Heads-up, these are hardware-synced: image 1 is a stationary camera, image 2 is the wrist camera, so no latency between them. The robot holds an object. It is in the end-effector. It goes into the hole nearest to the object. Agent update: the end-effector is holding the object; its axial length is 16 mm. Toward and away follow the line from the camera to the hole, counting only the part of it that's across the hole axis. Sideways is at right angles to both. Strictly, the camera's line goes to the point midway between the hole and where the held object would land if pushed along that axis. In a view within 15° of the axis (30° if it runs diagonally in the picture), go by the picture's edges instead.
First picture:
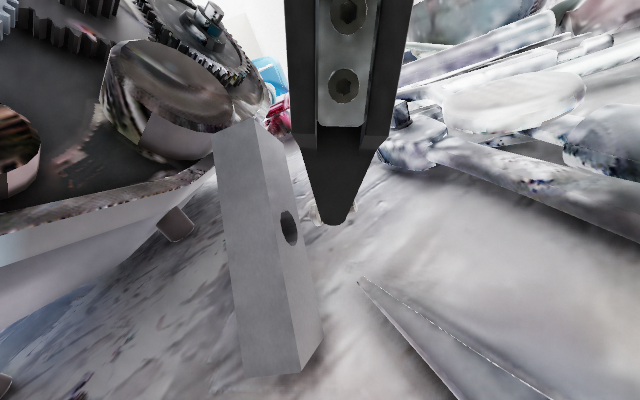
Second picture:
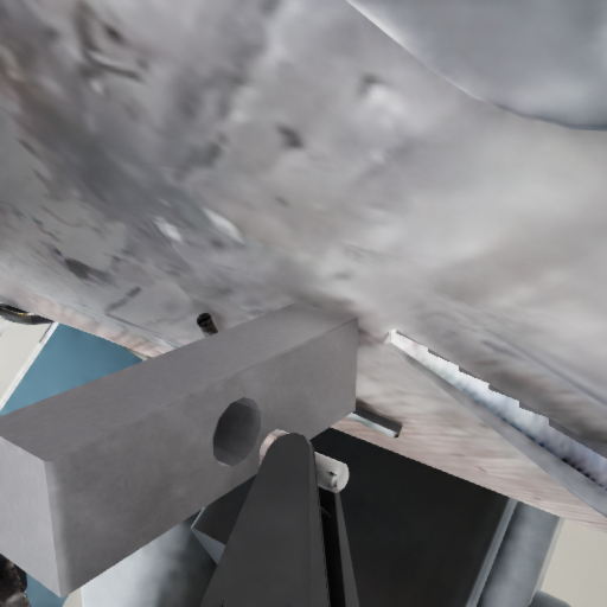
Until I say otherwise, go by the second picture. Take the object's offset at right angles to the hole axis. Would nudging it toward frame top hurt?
No
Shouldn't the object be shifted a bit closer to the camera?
No
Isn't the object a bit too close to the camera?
Yes
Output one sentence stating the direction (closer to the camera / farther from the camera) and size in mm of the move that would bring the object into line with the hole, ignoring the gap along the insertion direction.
Move it 1.7 mm farther from the camera.
